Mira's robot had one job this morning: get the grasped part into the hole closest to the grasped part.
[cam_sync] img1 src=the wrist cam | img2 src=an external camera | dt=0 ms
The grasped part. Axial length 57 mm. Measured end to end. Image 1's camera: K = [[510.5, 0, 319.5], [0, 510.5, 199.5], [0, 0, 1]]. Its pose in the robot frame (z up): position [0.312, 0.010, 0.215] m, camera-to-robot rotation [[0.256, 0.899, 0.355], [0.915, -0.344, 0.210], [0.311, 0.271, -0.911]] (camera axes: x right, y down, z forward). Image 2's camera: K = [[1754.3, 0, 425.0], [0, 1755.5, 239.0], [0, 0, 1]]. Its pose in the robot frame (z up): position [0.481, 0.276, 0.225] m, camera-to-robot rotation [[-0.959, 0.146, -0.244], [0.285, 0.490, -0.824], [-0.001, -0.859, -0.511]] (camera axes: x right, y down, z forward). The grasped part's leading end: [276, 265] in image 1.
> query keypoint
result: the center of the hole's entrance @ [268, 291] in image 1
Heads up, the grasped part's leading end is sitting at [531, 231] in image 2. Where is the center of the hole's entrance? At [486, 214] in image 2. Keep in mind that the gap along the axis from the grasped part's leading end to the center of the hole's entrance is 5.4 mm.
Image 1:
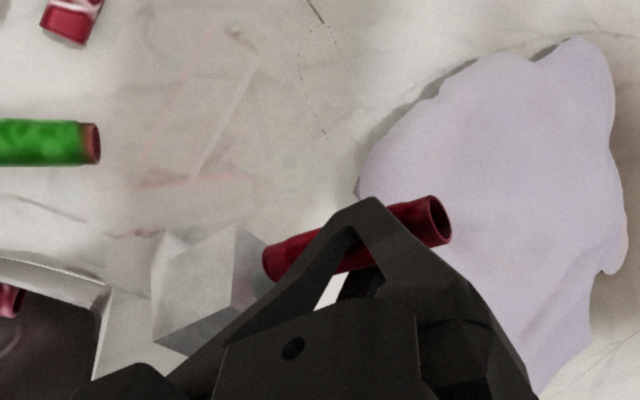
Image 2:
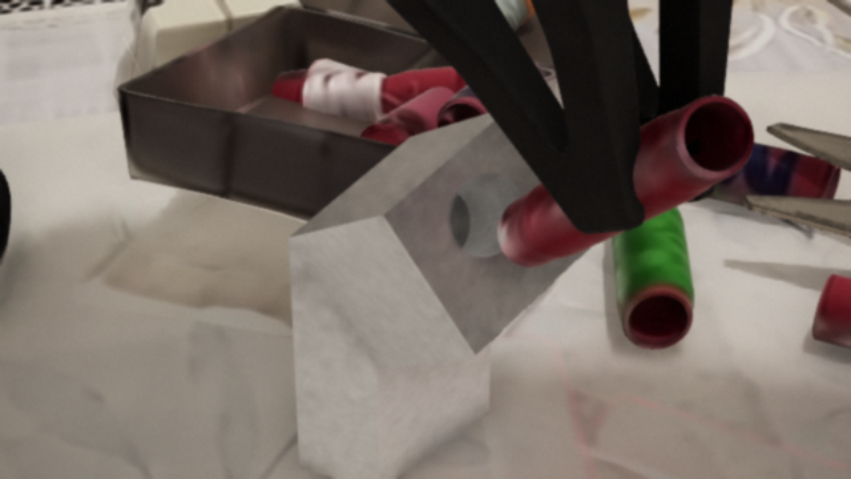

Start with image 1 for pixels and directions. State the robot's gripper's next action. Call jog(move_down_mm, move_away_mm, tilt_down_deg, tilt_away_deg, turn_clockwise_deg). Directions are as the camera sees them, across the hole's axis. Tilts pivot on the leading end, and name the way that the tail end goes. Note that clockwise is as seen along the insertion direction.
jog(6.4, -2.1, -8, 6, 0)
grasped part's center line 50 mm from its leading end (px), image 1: [415, 226]
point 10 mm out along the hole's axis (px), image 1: [293, 280]
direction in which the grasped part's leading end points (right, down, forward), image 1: [-0.80, 0.28, 0.53]
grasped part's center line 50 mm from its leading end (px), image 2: [689, 149]
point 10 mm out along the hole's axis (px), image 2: [519, 207]
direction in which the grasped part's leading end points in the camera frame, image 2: [-0.43, 0.25, 0.87]
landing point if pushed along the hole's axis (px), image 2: [514, 235]
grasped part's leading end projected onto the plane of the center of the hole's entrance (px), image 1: [264, 271]
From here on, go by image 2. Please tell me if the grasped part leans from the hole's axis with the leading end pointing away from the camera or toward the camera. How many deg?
away, 4.9 degrees
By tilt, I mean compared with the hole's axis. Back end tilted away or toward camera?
toward
